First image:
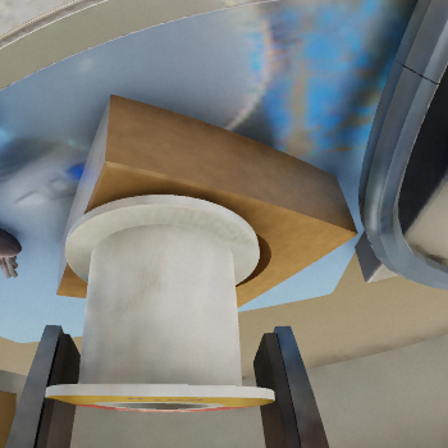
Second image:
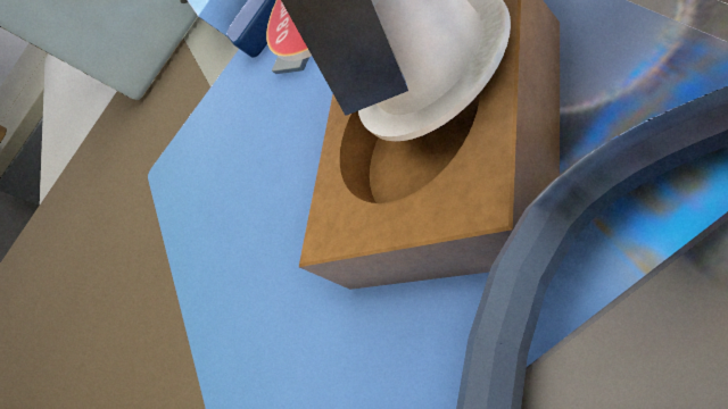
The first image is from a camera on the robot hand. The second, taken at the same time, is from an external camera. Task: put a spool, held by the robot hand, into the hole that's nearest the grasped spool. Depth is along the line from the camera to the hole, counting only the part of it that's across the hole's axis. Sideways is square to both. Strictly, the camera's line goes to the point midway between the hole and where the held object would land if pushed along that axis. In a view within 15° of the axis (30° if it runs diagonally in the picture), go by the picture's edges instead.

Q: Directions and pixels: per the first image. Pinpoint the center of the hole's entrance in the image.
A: (189, 268)

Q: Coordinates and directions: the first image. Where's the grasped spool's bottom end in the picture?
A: (162, 256)

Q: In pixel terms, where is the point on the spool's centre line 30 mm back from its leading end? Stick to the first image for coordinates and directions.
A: (160, 372)

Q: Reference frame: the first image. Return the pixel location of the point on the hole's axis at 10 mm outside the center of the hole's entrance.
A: (192, 299)

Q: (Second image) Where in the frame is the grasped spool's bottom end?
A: (430, 64)

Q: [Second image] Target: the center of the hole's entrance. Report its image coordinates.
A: (403, 121)

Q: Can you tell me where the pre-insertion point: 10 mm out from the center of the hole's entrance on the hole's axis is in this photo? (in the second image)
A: (380, 104)

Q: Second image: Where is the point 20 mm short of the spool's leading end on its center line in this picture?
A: (384, 17)

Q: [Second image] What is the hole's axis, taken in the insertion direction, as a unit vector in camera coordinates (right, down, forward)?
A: [0.67, 0.39, 0.63]

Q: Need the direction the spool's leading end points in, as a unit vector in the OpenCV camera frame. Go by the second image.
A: [0.66, 0.45, 0.60]

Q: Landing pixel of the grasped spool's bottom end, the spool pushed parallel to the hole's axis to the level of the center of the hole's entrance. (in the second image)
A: (437, 70)

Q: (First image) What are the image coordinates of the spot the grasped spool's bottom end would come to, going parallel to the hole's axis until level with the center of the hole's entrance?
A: (161, 245)

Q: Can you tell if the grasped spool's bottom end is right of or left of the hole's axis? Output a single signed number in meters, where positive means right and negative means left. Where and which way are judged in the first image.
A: -0.007

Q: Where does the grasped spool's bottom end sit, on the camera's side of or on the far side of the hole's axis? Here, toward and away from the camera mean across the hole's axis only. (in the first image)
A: Camera's side

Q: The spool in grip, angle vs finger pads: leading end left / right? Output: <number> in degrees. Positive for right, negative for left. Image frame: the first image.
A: +0.1

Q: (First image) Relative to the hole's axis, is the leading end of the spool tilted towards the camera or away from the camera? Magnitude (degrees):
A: Away, 1.8 deg

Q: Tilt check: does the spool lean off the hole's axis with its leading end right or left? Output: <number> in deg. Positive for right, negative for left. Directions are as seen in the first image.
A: +3.6

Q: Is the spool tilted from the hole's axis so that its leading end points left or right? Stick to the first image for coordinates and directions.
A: Right

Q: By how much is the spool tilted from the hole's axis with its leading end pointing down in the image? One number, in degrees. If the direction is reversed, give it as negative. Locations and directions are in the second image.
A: +2.7

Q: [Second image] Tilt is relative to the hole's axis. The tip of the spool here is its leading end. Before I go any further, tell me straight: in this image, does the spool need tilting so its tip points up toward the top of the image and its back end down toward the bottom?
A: Yes
